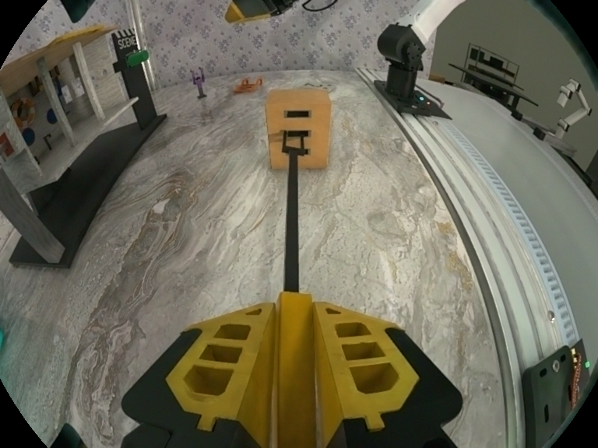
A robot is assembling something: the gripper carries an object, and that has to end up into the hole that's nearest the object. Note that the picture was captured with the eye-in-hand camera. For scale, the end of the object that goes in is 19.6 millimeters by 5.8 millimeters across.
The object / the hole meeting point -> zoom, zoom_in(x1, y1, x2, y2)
zoom_in(230, 90, 330, 190)
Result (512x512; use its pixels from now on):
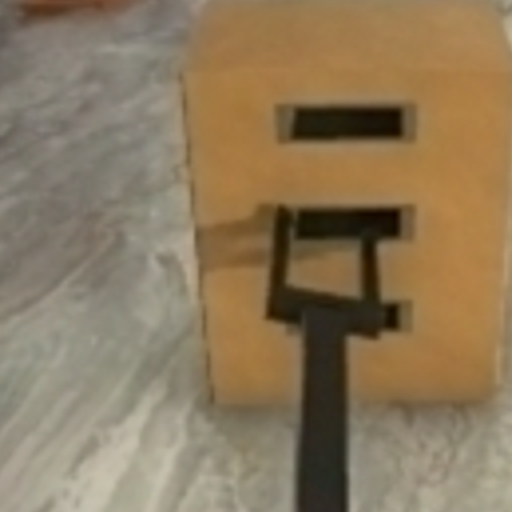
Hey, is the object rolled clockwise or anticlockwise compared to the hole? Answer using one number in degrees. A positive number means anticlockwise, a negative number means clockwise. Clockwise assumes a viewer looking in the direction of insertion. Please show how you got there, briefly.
Across its leading end, its midline runs from (275, 216) to (377, 235)
Matched to the hole, that would run from (274, 227) to (378, 225)
So it's rolled about 13° clockwise
=> -13
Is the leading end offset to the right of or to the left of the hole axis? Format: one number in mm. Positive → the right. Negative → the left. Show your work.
Leading end at (326, 225), hole at (347, 223)
Gap along the axis ≈ 0.5 mm
Pushed straight in, it lands at (326, 224)
Its miss has a component of 21.1 px to the left
Scale that way ≈ 5.32 px/mm
Offset = 21.1 / 5.32 = 4.0 mm
=> -4.0
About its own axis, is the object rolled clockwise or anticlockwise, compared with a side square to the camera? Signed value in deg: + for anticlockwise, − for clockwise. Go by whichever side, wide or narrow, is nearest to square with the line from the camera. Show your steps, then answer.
Across its leading end, its midline runs from (275, 216) to (377, 235)
Square to the camera, that would run from (274, 225) to (378, 227)
So it's rolled about 11° clockwise
=> -11
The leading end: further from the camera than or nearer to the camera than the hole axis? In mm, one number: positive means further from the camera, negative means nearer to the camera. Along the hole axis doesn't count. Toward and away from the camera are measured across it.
0.2
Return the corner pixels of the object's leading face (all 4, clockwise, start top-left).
(278, 202), (380, 222), (373, 248), (272, 229)
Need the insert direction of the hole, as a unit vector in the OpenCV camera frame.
[-0.01, -0.76, 0.65]
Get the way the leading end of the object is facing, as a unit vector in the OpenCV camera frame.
[-0.01, -0.75, 0.66]
